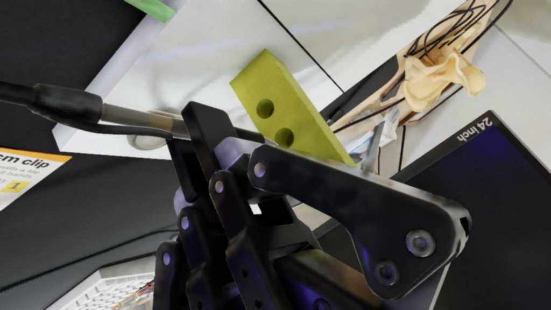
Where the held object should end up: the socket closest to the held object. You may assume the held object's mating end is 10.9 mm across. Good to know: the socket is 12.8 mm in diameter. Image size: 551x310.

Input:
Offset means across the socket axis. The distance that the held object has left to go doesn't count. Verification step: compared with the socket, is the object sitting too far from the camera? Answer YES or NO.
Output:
YES
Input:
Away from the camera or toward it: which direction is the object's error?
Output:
Away from the camera.
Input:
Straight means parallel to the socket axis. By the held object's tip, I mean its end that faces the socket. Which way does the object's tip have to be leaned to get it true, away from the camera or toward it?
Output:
Away
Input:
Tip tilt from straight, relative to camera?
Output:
12° toward the camera.
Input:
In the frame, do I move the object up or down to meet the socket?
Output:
up
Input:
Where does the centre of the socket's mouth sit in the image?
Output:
(284, 138)
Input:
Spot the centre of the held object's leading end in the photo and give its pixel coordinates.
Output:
(276, 147)
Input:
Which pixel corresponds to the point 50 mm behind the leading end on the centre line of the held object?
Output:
(211, 133)
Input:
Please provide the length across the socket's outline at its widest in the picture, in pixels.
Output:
21 px
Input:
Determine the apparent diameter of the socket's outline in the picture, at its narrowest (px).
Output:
19 px
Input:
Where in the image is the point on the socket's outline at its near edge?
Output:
(293, 140)
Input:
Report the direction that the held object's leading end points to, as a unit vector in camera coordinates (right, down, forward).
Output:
[0.62, 0.11, 0.77]
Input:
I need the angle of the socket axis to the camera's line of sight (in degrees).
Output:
26°
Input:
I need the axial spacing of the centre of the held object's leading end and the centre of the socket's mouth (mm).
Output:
2.0 mm
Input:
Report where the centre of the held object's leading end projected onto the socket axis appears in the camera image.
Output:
(282, 137)
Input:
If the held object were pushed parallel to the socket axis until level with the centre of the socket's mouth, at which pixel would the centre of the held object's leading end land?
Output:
(278, 147)
